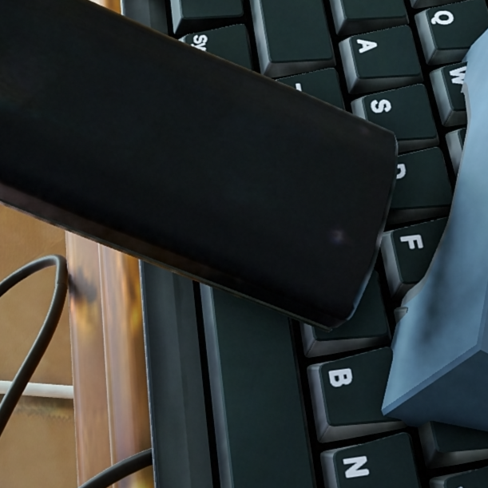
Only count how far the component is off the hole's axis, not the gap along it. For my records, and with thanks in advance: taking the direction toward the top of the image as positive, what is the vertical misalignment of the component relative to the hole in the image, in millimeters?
-14.0 mm

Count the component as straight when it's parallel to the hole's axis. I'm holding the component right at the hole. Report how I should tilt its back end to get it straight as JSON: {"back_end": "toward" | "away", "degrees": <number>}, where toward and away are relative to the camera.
{"back_end": "toward", "degrees": 2}

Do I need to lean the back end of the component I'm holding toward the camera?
Yes.

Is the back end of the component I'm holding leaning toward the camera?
No.

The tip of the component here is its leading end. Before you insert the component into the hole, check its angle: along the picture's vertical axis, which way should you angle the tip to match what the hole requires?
Down

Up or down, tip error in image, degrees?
Up 2°

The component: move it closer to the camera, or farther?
Farther

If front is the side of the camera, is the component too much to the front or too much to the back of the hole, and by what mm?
Too much to the front, 16.1 mm.

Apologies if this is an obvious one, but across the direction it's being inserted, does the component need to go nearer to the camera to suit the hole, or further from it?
further
